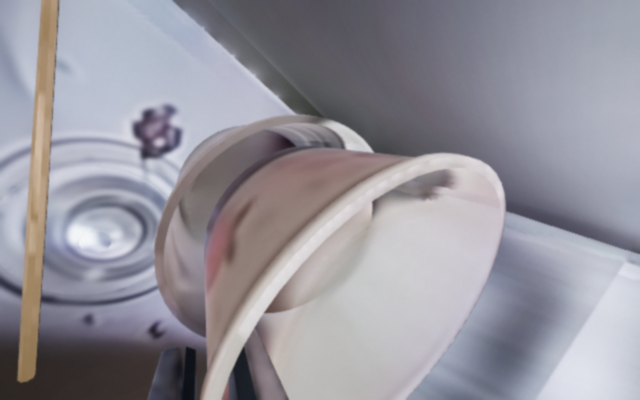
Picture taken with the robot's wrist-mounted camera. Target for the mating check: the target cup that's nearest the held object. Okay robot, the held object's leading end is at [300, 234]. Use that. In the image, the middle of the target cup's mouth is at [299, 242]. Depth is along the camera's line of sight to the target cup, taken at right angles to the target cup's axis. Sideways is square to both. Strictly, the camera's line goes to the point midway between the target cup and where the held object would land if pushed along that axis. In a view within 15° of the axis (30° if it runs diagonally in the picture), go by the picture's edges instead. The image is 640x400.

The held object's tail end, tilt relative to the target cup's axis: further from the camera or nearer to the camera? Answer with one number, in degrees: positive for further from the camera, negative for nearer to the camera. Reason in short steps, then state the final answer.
If it were straight, the held object would be seen about 40° from end-on
It's seen about 42° from end-on
Its tail end leans 42 - 40 = 2° further from the camera, so its leading end points nearer to the camera
So: 2
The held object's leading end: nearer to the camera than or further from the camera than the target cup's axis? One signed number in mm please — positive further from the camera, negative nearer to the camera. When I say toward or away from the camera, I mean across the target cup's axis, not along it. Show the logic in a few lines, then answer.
Leading end at [300, 234], target cup at [299, 242]
Gap along the axis ≈ 2.8 mm
Pushed straight in, it lands at [297, 231]
Its miss has a component of 8.6 px nearer to the camera
Scale that way ≈ 1.44 px/mm
Offset = 8.6 / 1.44 = 6.0 mm
So: -6.0
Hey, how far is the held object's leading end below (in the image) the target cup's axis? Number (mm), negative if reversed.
-3.4
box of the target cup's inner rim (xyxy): [165, 123, 383, 339]
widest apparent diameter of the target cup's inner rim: 244 px
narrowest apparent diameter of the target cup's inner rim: 186 px
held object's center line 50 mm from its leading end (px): [364, 300]
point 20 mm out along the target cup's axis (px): [318, 262]
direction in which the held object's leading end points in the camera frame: [-0.53, -0.37, 0.76]
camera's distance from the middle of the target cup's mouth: 13.7 cm
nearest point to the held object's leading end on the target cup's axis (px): [301, 245]
